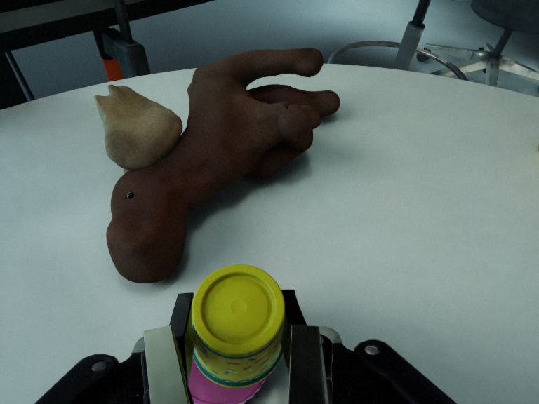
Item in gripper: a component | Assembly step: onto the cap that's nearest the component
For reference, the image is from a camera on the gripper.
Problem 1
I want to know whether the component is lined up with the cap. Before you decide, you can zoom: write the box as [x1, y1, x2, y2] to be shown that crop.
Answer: [120, 194, 330, 404]
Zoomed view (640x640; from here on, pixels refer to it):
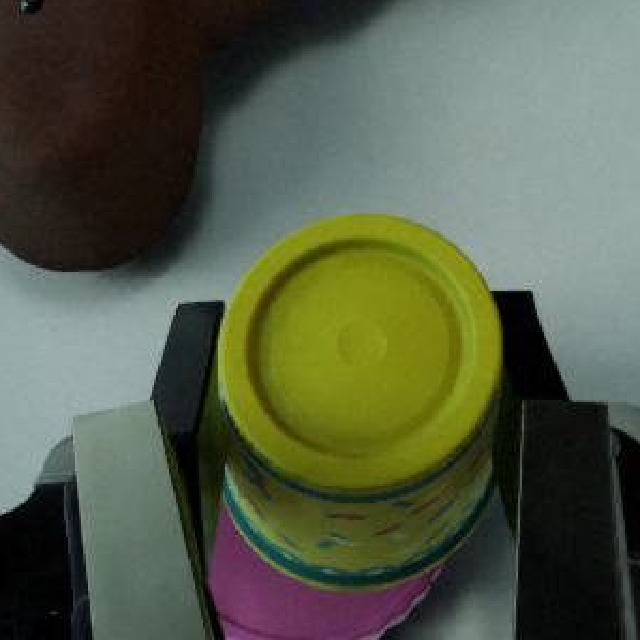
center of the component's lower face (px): (361, 436)
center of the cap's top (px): (309, 486)
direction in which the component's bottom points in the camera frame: [-0.07, 0.56, 0.82]
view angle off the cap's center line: 19°
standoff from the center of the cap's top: 16.7 mm
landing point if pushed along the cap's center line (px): (360, 473)

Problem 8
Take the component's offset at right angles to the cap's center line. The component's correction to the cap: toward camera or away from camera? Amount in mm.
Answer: Toward camera, 1.8 mm.

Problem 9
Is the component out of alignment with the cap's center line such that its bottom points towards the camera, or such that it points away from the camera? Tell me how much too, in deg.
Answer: away, 7°

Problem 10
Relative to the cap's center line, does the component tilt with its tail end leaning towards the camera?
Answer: yes
